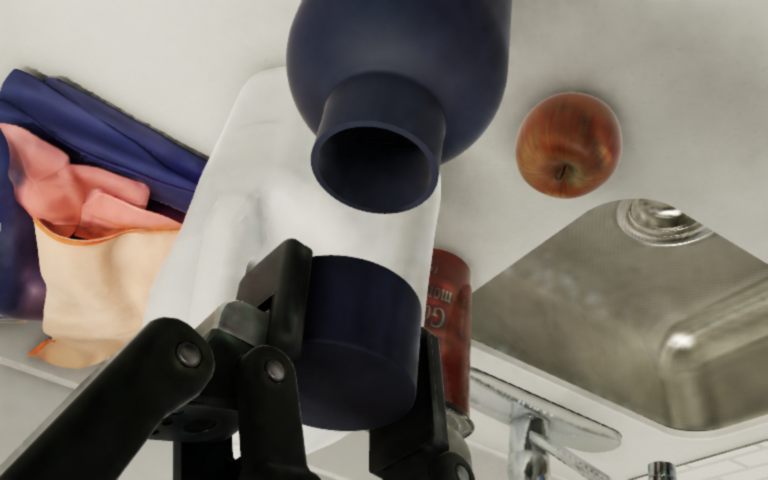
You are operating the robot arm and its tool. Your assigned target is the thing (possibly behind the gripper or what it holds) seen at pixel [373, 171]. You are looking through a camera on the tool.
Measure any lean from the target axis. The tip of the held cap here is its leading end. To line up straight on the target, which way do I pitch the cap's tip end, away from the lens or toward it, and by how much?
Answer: Toward the lens, 5.1°
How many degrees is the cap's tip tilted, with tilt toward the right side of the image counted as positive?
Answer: -2.3°
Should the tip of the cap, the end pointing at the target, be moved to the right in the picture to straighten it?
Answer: Yes
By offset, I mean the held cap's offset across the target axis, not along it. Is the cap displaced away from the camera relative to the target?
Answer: Yes
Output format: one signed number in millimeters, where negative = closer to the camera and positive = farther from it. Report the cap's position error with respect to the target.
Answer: 18
